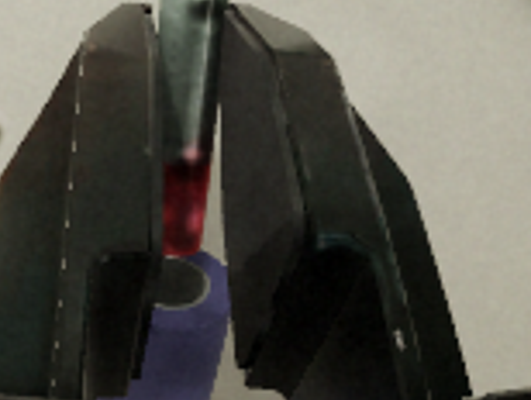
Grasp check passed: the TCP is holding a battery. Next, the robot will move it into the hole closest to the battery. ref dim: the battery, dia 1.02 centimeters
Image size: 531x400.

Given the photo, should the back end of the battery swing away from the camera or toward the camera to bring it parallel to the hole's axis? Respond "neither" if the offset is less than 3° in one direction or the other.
toward
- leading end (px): (167, 254)
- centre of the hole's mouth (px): (169, 281)
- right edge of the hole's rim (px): (205, 286)
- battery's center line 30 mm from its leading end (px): (188, 62)
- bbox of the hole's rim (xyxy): [131, 258, 205, 306]
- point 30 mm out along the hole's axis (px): (193, 115)
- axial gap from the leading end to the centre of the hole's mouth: 5.6 mm
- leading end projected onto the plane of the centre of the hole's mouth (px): (163, 281)
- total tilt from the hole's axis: 18°
